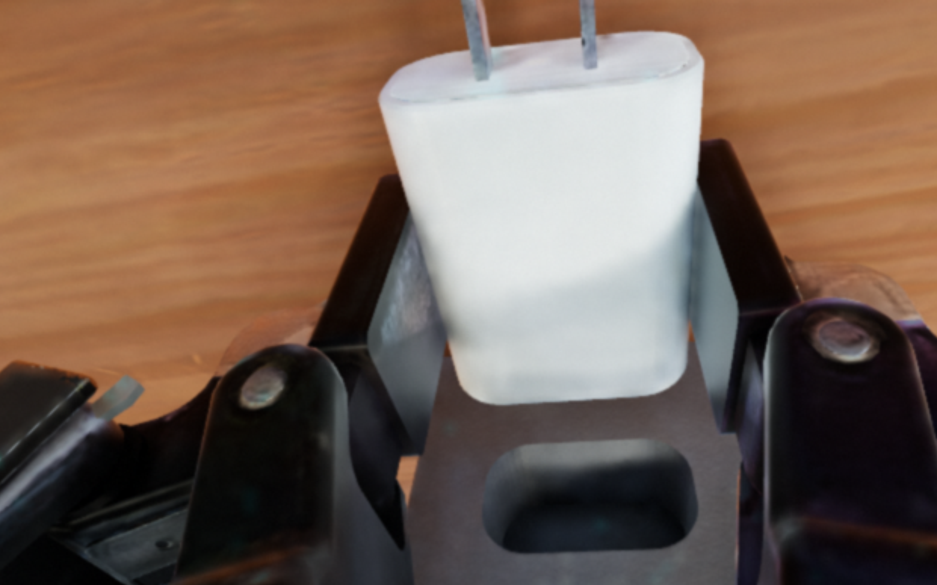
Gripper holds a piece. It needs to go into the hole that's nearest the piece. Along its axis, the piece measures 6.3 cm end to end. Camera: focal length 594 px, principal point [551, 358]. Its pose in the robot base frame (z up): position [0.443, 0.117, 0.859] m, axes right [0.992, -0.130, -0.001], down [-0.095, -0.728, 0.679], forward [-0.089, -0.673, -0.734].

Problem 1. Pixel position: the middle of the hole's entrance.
[587, 492]

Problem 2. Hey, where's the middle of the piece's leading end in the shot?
[571, 355]

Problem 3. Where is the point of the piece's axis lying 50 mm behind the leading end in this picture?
[535, 39]

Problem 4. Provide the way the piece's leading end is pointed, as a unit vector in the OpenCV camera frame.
[0.11, 0.75, 0.65]

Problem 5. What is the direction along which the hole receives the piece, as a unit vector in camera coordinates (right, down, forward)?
[0.10, 0.73, 0.68]

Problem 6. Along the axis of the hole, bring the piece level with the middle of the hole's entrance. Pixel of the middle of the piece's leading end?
[580, 445]

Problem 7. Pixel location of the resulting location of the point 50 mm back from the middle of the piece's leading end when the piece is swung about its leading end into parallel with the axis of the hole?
[539, 43]

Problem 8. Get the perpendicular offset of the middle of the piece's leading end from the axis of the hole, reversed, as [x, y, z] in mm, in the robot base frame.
[1.1, 0.0, 11.3]

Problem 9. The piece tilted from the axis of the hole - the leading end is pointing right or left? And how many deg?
Right, 1°

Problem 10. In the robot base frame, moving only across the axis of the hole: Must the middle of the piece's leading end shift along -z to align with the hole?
No

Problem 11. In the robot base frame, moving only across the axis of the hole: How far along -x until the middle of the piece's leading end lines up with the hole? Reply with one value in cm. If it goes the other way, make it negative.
-0.1

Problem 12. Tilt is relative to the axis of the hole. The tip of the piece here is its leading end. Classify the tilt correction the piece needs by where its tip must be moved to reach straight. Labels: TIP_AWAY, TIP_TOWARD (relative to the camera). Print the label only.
TIP_AWAY

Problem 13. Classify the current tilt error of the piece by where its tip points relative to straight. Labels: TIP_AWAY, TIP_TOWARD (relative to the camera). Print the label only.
TIP_TOWARD

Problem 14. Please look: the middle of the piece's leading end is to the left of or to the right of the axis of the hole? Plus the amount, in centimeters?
Left, 0.1 cm

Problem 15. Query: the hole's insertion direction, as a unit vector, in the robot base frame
[-0.03, -1.00, 0.00]

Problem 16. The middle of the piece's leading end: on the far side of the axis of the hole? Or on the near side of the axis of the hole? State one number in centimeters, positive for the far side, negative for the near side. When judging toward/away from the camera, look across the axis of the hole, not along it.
1.1

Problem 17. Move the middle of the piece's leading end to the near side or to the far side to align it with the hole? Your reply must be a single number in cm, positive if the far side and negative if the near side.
-1.1

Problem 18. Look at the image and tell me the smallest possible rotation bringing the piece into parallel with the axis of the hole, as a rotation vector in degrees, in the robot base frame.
[2, 0, -1]

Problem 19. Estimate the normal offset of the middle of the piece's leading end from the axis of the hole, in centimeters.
1.1 cm
